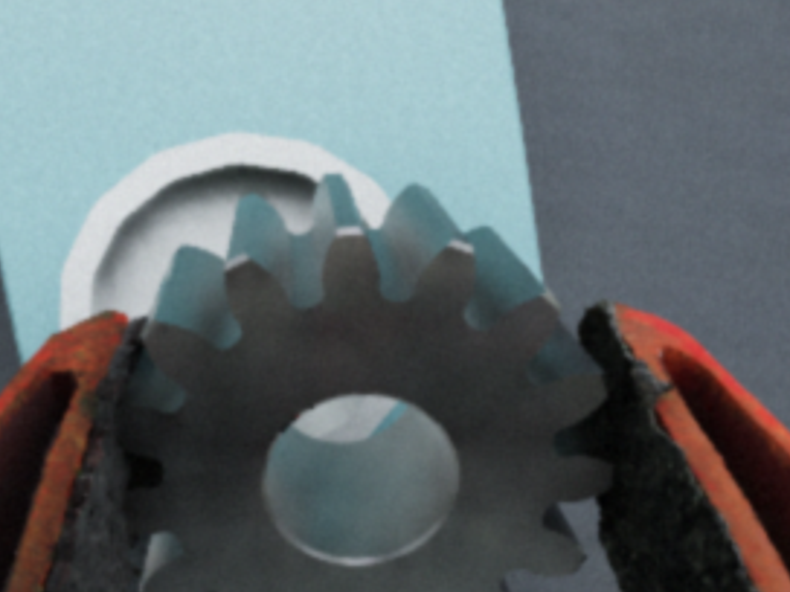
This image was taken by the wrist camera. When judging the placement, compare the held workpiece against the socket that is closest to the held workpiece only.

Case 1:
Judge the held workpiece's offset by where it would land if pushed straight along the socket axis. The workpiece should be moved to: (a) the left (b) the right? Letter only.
a
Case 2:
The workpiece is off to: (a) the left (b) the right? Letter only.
b
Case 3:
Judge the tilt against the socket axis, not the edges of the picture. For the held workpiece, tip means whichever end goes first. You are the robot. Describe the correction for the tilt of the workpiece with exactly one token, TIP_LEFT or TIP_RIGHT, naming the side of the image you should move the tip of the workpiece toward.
TIP_LEFT
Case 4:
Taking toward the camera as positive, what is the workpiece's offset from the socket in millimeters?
4.3 mm
